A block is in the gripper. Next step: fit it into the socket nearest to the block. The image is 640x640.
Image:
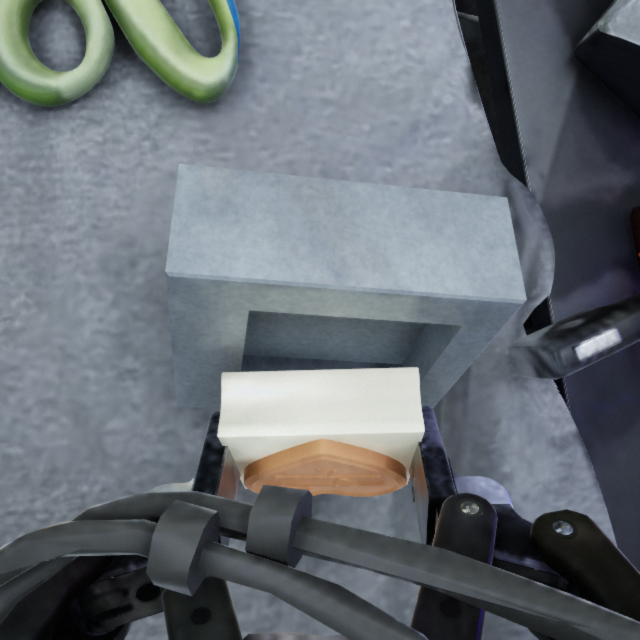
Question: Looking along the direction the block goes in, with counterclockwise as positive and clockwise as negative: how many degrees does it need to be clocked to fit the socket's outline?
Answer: -11°
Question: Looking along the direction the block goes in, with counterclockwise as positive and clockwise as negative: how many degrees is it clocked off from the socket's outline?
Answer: 11°
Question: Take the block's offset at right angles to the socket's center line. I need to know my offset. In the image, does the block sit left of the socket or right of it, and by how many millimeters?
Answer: Left of it, 5 mm
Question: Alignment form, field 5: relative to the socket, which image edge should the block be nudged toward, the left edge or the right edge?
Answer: Right edge
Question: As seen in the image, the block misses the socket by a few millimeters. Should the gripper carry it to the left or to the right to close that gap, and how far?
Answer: To the right, 5 mm
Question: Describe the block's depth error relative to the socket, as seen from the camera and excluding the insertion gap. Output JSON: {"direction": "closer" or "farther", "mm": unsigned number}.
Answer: {"direction": "farther", "mm": 17}
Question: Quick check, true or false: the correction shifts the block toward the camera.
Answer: True
